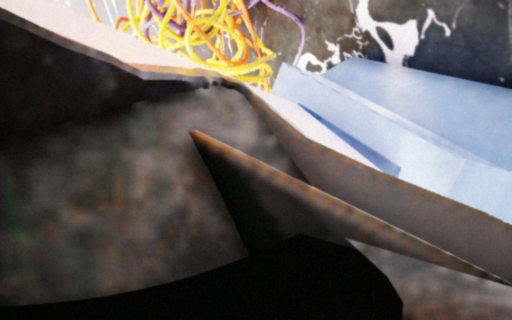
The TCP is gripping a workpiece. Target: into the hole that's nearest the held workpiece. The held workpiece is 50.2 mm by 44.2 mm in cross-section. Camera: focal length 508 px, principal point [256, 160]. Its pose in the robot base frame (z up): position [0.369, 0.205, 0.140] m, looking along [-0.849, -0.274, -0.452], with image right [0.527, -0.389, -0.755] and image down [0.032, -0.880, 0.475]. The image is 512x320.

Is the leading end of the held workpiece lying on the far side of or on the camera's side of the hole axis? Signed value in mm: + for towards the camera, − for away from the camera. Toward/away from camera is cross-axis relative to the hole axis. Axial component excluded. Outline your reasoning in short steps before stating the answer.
Leading end at [301, 199], hole at [311, 200]
Gap along the axis ≈ 3.6 mm
Pushed straight in, it lands at [310, 200]
Its miss has a component of 0.5 px away from the camera
Scale that way ≈ 2.09 px/mm
Offset = 0.5 / 2.09 = 0.2 mm
Answer: -0.2

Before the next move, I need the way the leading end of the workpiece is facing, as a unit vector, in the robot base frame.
[-0.01, -0.69, -0.72]

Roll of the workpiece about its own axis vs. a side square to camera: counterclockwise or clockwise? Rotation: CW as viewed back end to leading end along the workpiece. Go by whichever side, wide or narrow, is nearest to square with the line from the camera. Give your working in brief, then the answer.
Across its leading end, its midline runs from [268, 258] to [337, 135]
Square to the camera, that would run from [281, 270] to [321, 129]
So it's rolled about 21° clockwise
Answer: Clockwise

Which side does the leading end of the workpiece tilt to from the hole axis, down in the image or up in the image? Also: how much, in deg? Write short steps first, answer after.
Leading end at [301, 199]
10 mm back along its center line: [275, 191]
If it were straight, that would be at [275, 194]
The difference has a component of 2.7 px up in the image
At about 3.44 px/mm, that's 2.7 / 3.44 = 0.8 mm
Its back end leans asin(0.8 / 10) = 5° that way, so its leading end points down in the image
Answer: Down, 5°

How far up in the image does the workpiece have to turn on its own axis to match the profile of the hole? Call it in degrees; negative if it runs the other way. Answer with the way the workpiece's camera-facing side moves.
+3

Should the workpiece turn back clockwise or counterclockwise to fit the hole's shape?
counterclockwise

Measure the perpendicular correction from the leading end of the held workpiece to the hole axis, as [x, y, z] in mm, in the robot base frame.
[0.3, 0.2, -0.1]

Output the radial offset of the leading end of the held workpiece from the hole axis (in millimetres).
0.3 mm
